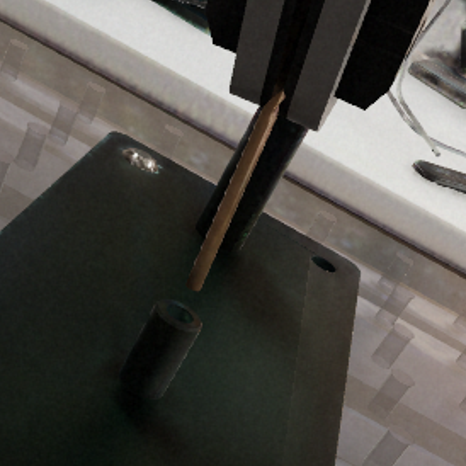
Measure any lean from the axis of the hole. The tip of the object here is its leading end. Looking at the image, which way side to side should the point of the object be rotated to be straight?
Left
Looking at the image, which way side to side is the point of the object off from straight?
Right
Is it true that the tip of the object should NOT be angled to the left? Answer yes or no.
no
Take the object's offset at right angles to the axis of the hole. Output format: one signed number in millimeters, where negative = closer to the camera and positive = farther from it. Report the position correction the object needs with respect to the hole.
-6.4
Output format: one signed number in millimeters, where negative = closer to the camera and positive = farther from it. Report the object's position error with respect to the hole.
6.4
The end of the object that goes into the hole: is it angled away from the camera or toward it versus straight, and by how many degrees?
Toward the camera, 14°
